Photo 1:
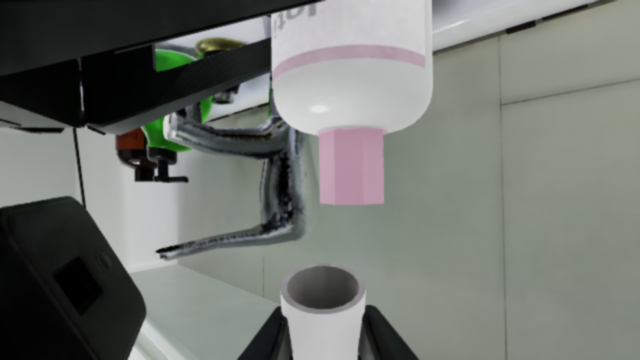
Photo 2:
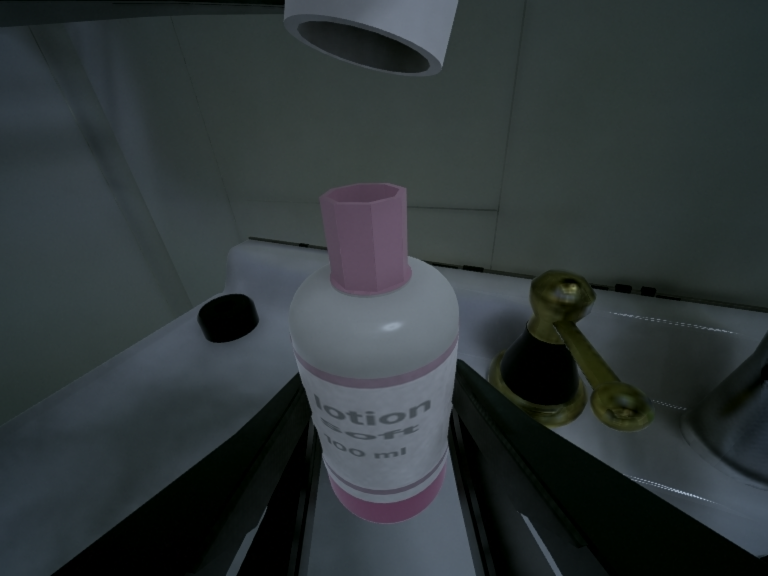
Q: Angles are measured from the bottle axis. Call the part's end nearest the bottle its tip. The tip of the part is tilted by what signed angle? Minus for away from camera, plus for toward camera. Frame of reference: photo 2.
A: +5°

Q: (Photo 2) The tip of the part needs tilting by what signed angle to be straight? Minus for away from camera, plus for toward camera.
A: -5°

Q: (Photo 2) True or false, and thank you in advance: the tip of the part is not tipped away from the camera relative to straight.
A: True

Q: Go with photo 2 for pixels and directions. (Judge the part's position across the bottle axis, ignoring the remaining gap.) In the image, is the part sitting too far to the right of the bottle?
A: Yes

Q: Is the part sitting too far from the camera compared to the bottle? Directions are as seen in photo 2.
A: No

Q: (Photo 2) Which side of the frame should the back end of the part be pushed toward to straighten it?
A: Left

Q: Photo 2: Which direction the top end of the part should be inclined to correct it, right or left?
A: It should be inclined to the left.

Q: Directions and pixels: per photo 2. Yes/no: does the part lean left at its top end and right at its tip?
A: no
